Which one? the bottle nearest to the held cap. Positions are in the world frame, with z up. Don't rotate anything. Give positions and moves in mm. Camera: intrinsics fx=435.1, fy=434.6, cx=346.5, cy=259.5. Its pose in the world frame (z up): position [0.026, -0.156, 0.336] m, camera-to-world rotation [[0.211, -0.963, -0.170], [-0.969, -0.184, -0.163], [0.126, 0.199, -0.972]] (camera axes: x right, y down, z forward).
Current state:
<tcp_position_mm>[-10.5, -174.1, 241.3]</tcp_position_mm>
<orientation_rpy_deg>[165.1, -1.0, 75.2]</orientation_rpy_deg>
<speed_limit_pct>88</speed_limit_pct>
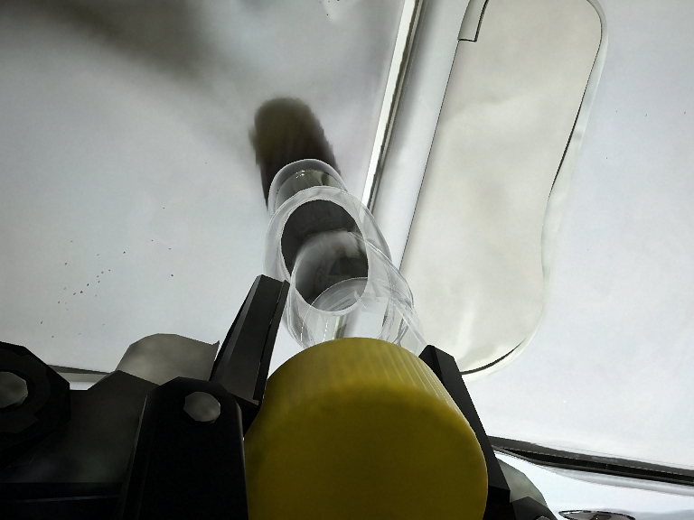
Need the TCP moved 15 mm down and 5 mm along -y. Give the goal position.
[-10.5, -179.1, 226.3]
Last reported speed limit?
88%
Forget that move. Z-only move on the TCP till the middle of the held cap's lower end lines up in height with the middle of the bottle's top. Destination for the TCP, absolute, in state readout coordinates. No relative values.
[-10.5, -174.1, 210.8]
